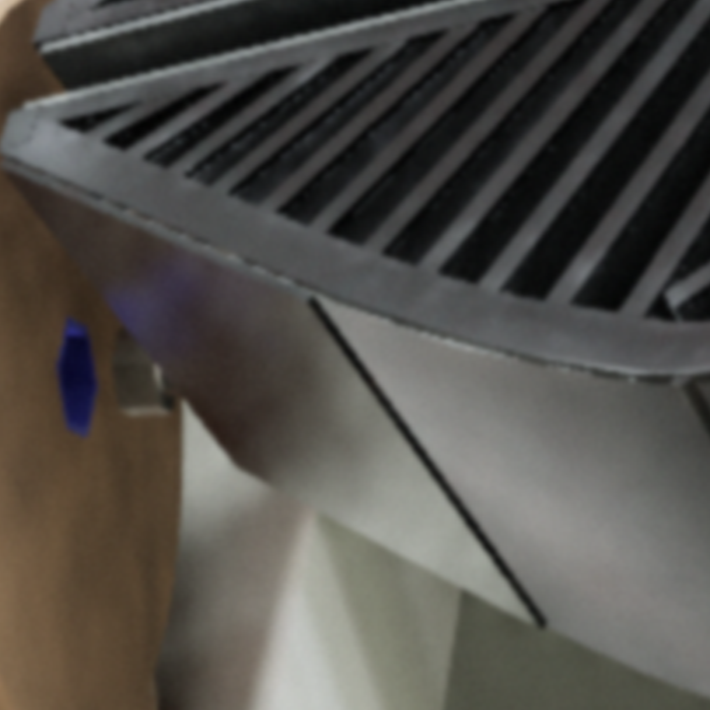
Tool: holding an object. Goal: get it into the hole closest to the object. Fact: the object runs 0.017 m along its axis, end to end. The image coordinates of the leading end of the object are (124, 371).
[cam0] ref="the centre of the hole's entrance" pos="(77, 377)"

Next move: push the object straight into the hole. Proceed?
Yes. It's lined up and straight, so slide it straight in.
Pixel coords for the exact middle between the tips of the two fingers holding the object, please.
(168, 241)
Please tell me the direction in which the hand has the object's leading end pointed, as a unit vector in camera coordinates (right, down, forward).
[-0.96, 0.04, 0.27]
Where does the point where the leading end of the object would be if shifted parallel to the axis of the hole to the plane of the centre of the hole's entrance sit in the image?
(78, 374)
